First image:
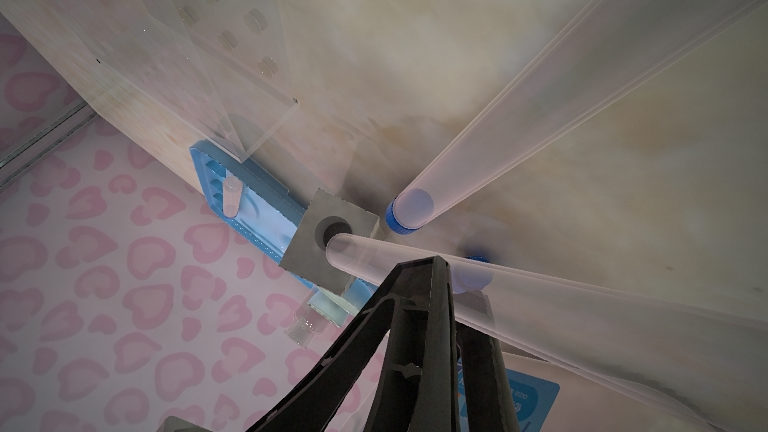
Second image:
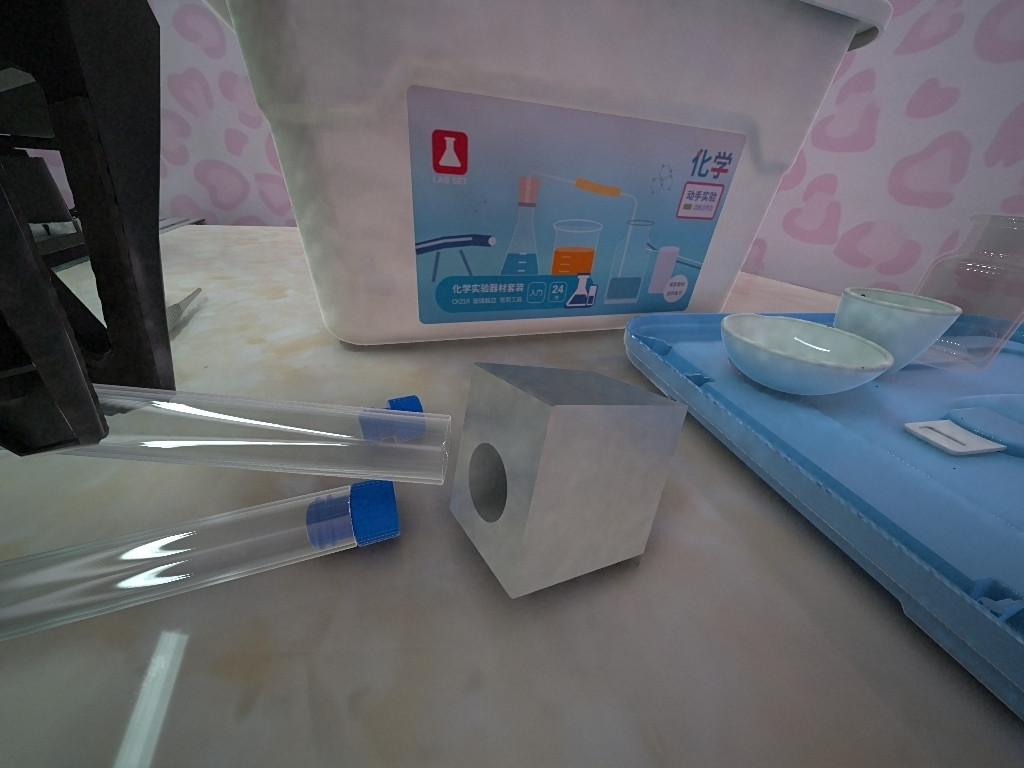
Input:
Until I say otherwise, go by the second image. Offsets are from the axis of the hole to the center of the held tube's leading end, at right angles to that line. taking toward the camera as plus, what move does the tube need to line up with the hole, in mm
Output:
+4.4 mm
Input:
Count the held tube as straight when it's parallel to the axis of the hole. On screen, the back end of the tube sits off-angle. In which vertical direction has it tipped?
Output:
Up
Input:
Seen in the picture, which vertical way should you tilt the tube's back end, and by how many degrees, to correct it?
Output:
Down, 10°
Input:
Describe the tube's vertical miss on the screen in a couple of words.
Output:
Too far up
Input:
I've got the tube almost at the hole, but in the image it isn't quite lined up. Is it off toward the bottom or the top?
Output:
top
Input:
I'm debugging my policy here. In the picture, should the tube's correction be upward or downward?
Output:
Downward
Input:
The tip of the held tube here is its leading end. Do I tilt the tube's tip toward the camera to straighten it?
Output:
No.
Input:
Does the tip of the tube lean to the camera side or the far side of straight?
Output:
It leans to the camera side, by 27°.
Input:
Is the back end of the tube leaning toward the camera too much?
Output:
No
